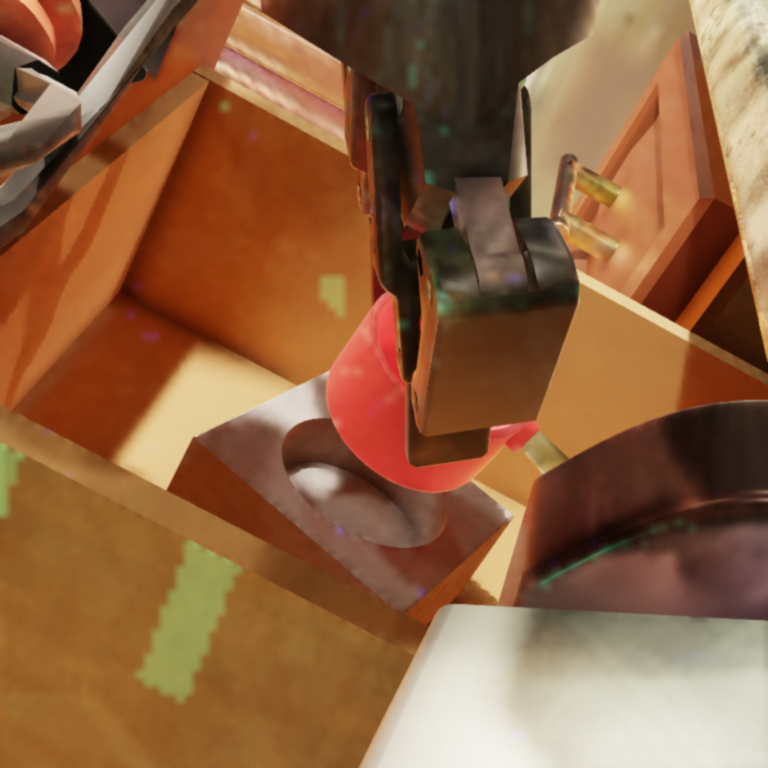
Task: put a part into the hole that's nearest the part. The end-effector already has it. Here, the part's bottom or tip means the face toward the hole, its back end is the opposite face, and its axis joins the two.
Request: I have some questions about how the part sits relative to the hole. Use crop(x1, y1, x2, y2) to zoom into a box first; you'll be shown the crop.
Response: crop(170, 340, 520, 690)
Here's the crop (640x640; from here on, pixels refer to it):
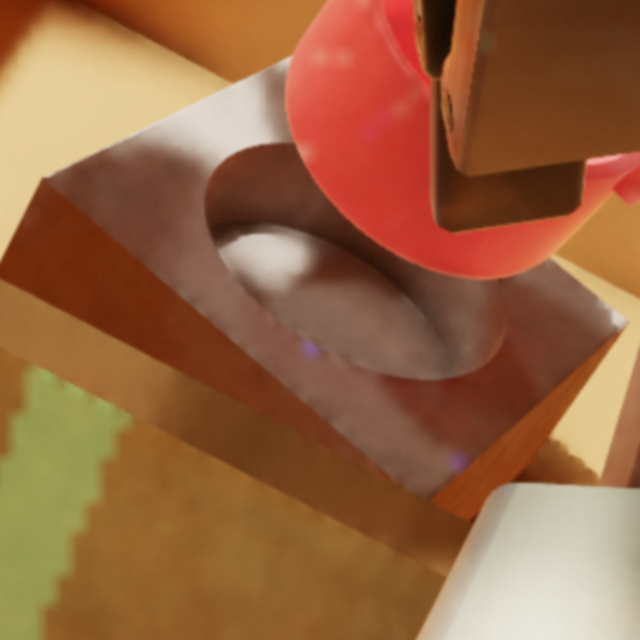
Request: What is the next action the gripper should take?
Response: Swing the part's back end 6.3° left and 11.7° to the far side, pivoting on its bottom. Then push it straight in.
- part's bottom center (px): (425, 148)
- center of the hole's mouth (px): (358, 256)
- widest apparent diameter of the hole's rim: 335 px
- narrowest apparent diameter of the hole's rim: 185 px
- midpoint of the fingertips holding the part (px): (467, 85)
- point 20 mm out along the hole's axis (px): (412, 167)
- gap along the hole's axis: 24.1 mm
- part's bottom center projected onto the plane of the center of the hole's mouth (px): (359, 256)
